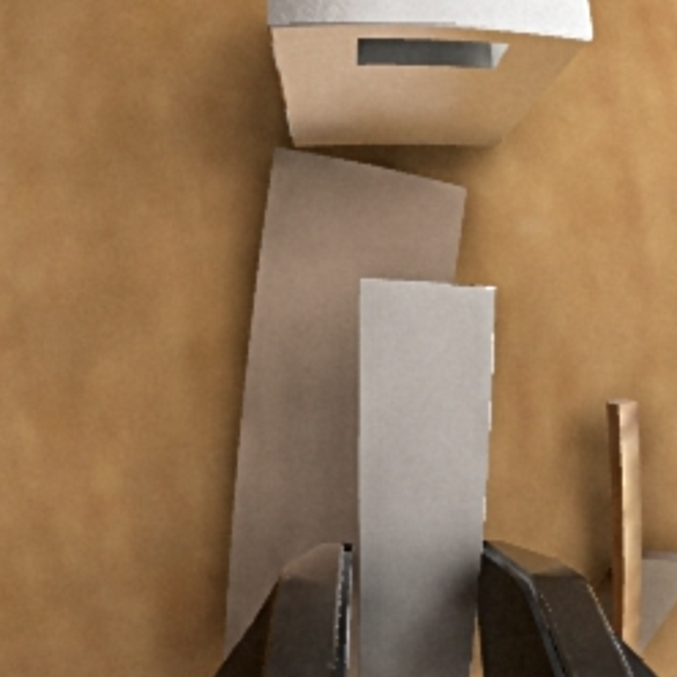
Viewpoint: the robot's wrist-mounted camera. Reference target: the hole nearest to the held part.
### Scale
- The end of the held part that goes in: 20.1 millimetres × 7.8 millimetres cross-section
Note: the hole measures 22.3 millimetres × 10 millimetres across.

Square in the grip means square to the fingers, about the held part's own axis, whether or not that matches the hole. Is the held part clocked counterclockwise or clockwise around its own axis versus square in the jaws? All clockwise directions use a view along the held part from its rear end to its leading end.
Counterclockwise

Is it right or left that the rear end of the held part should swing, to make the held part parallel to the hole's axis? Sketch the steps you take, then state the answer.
Leading end at (428, 282)
50 mm back along its center line: (415, 592)
If it were straight, that would be at (432, 593)
The difference has a component of 17.0 px left
At about 6.02 px/mm, that's 17.0 / 6.02 = 2.8 mm
Its rear end leans asin(2.8 / 50) = 3° that way, so its leading end points right
Answer: Right

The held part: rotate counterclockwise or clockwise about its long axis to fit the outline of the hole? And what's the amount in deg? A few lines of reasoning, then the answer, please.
Across its leading end, its midline runs from (363, 280) to (494, 285)
Matched to the hole, that would run from (363, 279) to (492, 286)
So it's rolled about 11° counterclockwise
Answer: 11° clockwise

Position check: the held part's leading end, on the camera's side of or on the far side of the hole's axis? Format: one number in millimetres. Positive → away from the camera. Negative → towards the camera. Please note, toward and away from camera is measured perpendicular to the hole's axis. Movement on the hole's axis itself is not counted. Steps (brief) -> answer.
Leading end at (428, 282), hole at (430, 53)
Gap along the axis ≈ 36.4 mm
Pushed straight in, it lands at (418, 64)
Its miss has a component of 10.8 px away from the camera
Scale that way ≈ 2.55 px/mm
Offset = 10.8 / 2.55 = 4.2 mm
Answer: 4.2

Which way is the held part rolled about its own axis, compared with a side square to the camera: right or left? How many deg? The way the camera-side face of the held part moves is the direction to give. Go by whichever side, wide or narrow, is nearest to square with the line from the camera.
3° left

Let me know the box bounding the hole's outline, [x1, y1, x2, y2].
[355, 38, 509, 69]

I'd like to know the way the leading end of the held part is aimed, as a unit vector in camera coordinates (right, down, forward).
[0.02, -0.97, -0.23]

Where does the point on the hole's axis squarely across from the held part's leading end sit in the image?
(440, 279)

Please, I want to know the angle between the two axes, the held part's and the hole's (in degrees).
3
